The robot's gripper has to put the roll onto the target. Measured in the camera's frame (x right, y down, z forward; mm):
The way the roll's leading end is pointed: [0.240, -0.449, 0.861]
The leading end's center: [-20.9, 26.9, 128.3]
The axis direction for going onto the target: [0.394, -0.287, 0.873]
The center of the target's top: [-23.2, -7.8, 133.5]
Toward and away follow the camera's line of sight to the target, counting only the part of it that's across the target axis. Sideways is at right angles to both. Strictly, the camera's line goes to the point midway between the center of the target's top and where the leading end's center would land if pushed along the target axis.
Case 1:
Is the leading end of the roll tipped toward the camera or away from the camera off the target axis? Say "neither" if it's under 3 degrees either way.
neither
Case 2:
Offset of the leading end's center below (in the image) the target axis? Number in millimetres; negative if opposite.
30.2
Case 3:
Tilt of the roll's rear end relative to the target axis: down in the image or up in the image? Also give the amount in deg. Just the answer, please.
down, 13 degrees
